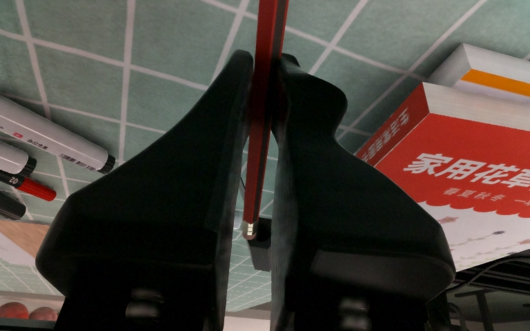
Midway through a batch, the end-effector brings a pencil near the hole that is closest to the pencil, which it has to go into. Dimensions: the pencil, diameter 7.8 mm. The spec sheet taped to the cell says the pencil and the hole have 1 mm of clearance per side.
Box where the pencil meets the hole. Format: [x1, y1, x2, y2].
[210, 200, 310, 300]
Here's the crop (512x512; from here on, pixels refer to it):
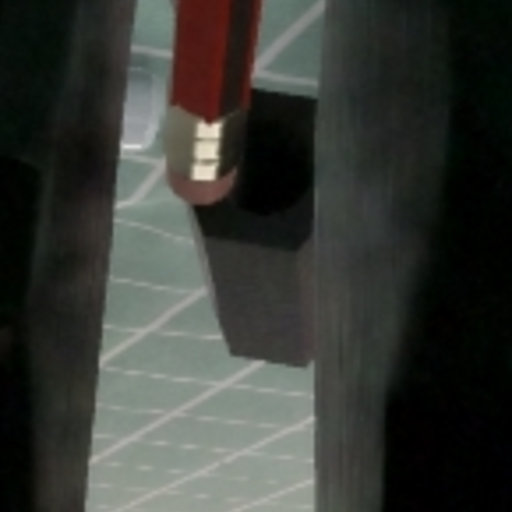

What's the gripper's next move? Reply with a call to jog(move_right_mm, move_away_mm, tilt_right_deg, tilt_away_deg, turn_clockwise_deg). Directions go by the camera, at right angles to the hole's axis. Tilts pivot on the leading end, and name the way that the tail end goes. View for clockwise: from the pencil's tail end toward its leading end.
jog(6.5, 1.9, -8, -8, 0)

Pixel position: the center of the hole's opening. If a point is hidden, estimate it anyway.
(264, 166)

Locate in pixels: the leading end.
(199, 177)

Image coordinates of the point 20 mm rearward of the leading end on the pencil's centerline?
(210, 70)

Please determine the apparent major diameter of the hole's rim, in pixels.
100

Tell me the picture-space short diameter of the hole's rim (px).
94

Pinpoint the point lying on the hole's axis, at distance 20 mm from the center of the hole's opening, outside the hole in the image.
(255, 94)

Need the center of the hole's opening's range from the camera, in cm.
18.6 cm

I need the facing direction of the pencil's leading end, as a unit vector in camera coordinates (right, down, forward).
[-0.09, 0.63, 0.77]

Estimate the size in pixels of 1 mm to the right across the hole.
9.9

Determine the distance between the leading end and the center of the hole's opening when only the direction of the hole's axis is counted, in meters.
0.0057

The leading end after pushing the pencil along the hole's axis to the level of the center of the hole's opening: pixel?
(203, 195)

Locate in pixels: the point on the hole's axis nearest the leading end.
(262, 147)

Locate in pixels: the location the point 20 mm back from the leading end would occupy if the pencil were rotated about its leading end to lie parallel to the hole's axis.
(183, 103)
